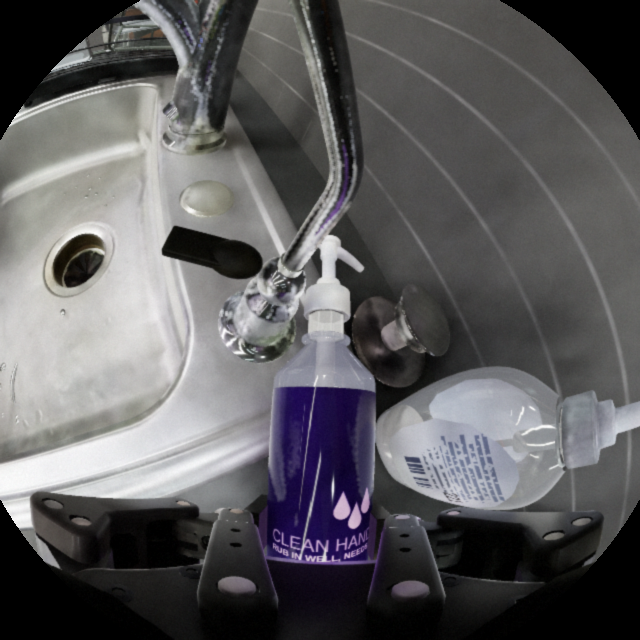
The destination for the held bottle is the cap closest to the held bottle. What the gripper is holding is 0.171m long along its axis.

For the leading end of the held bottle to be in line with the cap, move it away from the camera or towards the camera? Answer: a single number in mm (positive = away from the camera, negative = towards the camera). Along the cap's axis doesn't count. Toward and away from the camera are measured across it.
2

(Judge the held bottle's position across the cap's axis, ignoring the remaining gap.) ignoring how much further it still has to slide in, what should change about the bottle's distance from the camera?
make it farther

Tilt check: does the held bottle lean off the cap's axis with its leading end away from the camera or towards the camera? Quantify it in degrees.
1 degree away

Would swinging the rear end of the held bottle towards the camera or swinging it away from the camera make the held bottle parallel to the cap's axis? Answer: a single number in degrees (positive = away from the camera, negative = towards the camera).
1

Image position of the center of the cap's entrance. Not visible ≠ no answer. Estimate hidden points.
[326, 317]

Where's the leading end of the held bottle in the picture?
[326, 317]

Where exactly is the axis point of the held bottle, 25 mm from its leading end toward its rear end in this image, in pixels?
[325, 365]

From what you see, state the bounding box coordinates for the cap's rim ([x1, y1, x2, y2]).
[307, 309, 346, 324]

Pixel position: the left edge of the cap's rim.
[307, 316]

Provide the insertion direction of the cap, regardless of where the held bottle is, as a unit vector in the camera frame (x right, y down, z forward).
[0.05, -0.93, 0.37]

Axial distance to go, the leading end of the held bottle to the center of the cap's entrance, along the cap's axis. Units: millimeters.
1 mm

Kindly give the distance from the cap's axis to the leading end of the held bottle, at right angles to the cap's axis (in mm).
2
